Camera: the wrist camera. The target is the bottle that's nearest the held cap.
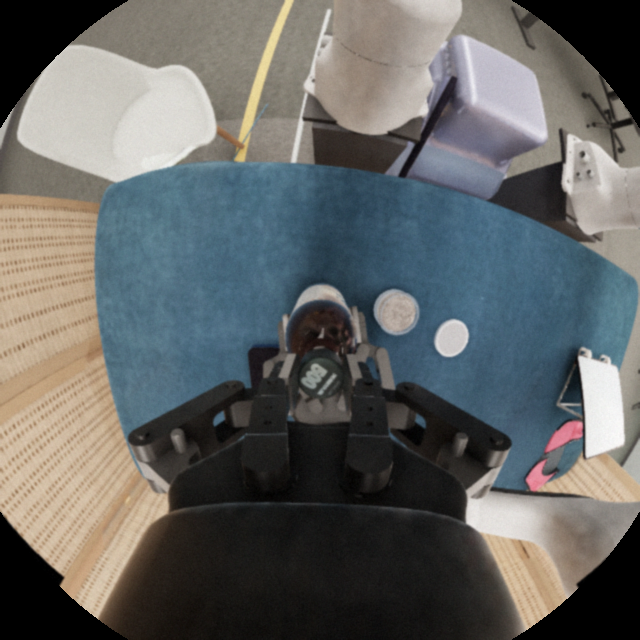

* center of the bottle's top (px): (321, 362)
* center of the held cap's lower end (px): (321, 368)
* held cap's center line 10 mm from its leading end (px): (321, 375)
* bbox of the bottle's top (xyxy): [303, 346, 338, 378]
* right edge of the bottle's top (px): (339, 362)
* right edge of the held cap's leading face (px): (343, 368)
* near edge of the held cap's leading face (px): (321, 348)
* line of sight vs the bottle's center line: 24°
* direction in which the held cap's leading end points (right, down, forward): [0.02, -0.23, 0.97]
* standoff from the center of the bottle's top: 11 mm
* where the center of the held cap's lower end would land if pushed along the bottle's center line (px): (321, 361)
